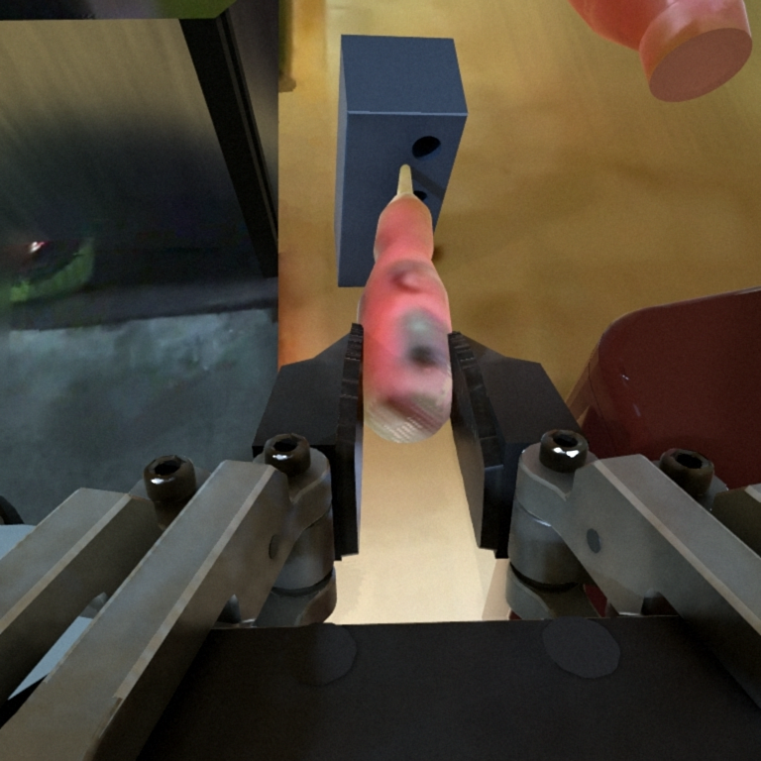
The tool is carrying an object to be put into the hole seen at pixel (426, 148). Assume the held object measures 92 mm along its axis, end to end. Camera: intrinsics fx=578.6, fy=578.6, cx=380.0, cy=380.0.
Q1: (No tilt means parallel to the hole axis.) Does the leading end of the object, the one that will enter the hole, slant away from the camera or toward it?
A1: away
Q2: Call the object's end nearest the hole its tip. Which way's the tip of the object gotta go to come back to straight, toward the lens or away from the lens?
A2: Toward
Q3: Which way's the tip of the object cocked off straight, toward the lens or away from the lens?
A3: Away
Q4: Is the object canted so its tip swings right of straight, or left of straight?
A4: Right
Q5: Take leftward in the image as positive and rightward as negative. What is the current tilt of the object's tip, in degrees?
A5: -3°
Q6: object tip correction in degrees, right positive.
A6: -3
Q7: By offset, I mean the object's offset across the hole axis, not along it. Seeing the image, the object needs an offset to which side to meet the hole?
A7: The right
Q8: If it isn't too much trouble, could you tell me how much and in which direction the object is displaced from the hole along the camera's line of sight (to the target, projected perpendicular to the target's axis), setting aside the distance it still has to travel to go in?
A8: 5.1 mm away from the camera
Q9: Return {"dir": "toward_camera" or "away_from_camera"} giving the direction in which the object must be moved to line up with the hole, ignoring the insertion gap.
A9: {"dir": "toward_camera"}
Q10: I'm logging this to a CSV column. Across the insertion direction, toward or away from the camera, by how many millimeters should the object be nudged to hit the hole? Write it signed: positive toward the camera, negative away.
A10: 5.1
